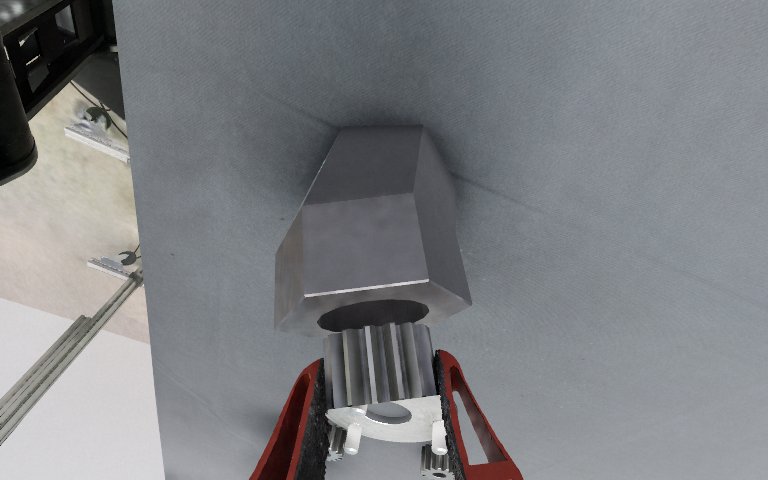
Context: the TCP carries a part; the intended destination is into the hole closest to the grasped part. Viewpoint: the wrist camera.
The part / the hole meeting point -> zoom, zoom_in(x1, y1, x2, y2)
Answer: zoom_in(240, 240, 470, 470)
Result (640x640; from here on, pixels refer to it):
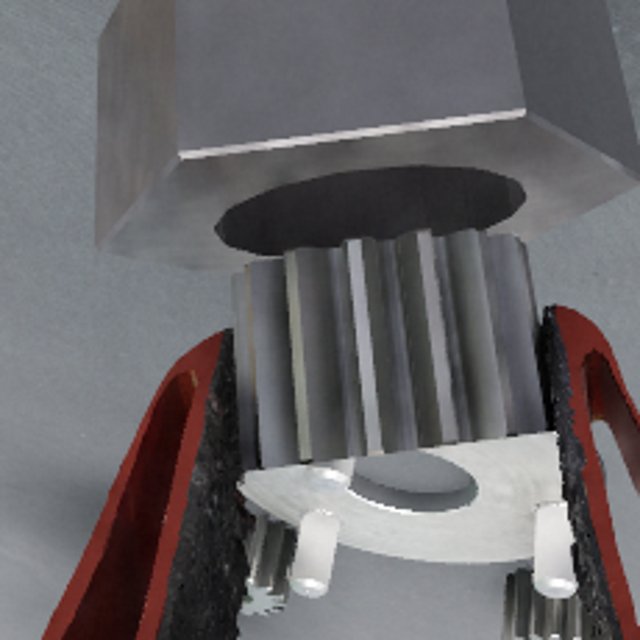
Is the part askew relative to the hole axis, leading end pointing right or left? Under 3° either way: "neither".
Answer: neither
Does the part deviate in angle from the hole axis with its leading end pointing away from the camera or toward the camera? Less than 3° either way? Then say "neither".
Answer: Toward
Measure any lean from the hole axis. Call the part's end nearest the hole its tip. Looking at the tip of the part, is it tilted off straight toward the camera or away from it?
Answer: Toward
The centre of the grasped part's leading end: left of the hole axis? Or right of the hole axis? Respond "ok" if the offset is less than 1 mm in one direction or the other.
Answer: ok
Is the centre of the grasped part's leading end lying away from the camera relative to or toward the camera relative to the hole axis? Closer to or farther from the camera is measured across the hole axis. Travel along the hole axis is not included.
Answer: Away
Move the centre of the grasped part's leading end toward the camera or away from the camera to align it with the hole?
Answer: Toward
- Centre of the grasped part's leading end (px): [379, 261]
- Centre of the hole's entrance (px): [372, 217]
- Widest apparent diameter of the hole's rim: 310 px
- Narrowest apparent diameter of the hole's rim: 87 px
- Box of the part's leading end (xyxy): [230, 227, 525, 288]
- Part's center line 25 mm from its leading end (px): [400, 448]
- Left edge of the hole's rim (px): [216, 236]
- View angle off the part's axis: 80.7°
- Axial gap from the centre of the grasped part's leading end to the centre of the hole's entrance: 5 mm
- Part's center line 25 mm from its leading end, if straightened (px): [399, 447]
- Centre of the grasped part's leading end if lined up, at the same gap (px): [375, 249]
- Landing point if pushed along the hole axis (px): [376, 230]
